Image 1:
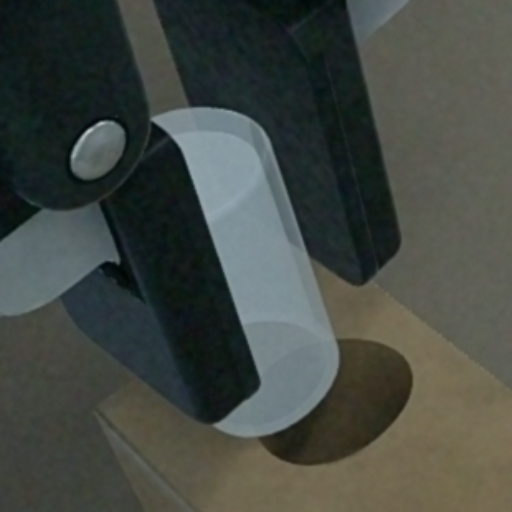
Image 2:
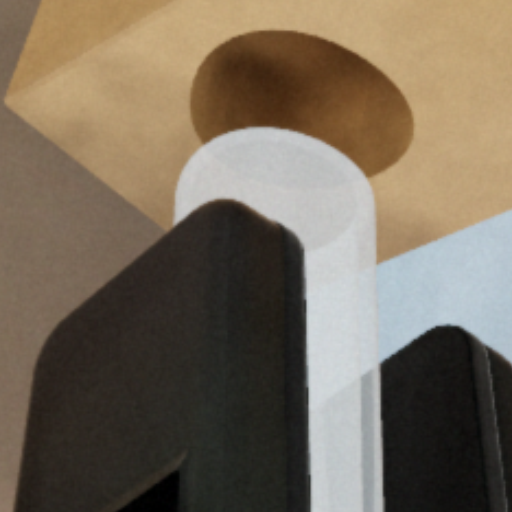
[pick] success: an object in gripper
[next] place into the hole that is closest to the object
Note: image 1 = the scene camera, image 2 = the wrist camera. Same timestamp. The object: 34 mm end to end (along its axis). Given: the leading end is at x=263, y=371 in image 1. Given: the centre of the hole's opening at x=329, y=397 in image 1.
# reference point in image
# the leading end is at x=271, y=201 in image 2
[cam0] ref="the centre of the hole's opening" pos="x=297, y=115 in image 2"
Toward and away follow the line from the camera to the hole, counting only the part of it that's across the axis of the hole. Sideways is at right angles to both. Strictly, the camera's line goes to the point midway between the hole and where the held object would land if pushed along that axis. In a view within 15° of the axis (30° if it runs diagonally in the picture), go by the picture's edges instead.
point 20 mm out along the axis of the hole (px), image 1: x=279, y=265
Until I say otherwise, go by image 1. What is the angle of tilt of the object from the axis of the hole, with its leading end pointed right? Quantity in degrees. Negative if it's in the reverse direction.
-2
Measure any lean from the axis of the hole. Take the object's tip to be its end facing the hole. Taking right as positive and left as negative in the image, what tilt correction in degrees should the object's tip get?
2°
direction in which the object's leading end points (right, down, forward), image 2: [-0.03, -0.69, 0.72]
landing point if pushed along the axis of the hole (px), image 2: x=278, y=168
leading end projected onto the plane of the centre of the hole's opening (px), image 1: x=272, y=393
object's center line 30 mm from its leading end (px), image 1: x=199, y=191
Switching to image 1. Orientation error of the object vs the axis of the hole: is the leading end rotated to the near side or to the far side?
far side
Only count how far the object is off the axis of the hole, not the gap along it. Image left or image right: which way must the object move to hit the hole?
Image right
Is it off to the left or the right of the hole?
left
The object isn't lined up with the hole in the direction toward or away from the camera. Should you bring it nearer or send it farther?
Nearer
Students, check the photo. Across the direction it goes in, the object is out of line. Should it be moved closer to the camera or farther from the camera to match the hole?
Closer
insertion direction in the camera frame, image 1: [0.13, 0.73, 0.67]
